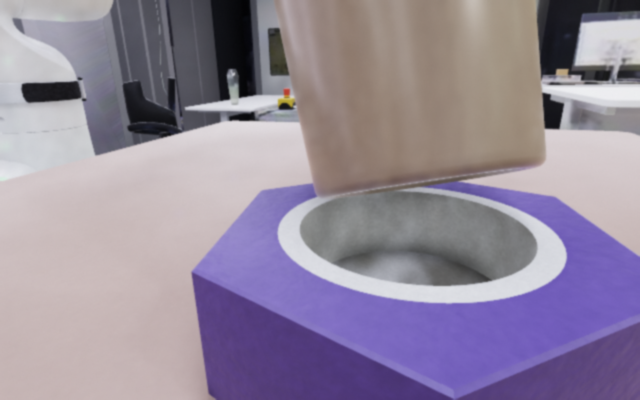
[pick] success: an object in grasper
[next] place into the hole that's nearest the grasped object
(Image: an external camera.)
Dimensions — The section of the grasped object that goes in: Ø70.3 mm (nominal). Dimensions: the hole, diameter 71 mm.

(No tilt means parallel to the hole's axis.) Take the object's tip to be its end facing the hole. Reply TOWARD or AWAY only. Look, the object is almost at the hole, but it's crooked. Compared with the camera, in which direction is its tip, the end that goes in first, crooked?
TOWARD
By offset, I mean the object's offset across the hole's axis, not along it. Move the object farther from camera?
No
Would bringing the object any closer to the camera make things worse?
No
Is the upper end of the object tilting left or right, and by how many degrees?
Left, 12.3 degrees
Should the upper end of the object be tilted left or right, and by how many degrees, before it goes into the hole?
Right, 12.3 degrees
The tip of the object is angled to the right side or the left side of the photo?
It is angled to the right side.
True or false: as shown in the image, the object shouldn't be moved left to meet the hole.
False
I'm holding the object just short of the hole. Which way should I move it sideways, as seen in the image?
Left.
